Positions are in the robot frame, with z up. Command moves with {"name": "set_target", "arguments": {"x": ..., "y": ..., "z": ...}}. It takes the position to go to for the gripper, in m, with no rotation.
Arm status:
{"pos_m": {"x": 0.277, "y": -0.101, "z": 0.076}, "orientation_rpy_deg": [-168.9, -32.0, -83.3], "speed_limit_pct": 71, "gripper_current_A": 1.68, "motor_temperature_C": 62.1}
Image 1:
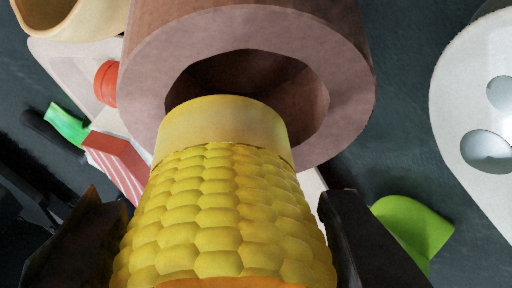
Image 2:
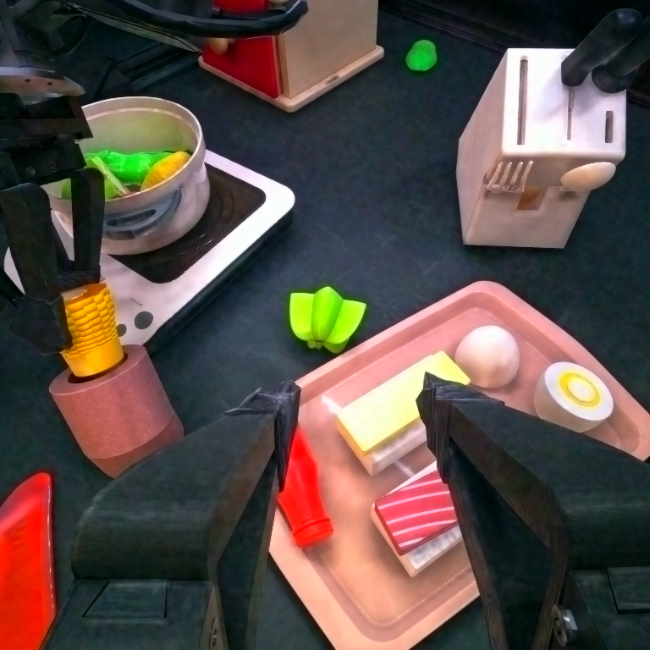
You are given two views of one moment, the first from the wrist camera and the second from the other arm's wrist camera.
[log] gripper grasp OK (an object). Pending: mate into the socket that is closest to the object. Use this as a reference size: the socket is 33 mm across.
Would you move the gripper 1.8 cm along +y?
{"name": "set_target", "arguments": {"x": 0.277, "y": -0.083, "z": 0.076}}
